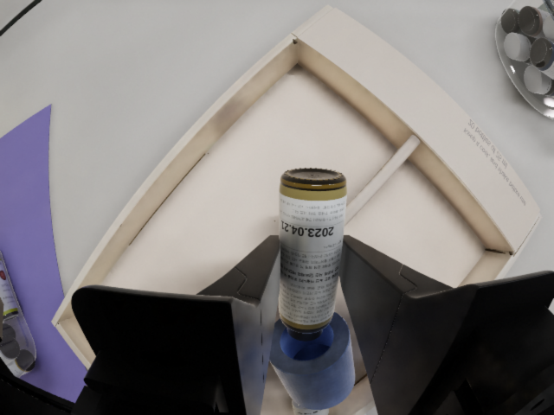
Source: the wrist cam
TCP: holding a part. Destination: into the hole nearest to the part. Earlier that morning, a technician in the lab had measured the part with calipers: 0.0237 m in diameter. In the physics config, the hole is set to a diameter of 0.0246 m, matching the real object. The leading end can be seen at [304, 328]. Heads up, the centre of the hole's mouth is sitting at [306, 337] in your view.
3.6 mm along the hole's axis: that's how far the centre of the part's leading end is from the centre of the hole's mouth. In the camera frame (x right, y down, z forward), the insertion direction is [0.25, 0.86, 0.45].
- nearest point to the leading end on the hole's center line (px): [305, 333]
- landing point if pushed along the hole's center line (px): [306, 333]
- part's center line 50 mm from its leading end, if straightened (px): [276, 241]
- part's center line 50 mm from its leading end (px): [311, 227]
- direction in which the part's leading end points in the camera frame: [0.00, 0.95, 0.32]
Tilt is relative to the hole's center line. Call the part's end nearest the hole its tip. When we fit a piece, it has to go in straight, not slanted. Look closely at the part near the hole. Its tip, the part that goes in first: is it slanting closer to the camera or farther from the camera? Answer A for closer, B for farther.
A
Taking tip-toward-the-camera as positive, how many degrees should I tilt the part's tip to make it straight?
-6 degrees
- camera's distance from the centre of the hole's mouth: 13.2 cm
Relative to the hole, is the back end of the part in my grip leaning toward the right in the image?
Yes
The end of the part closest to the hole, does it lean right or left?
It leans left.
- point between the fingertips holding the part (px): [303, 247]
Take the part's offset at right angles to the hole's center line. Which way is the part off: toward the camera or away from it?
Away from the camera, 2.6 mm.
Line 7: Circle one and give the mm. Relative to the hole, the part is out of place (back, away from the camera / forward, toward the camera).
Back, away from the camera, 2.6 mm
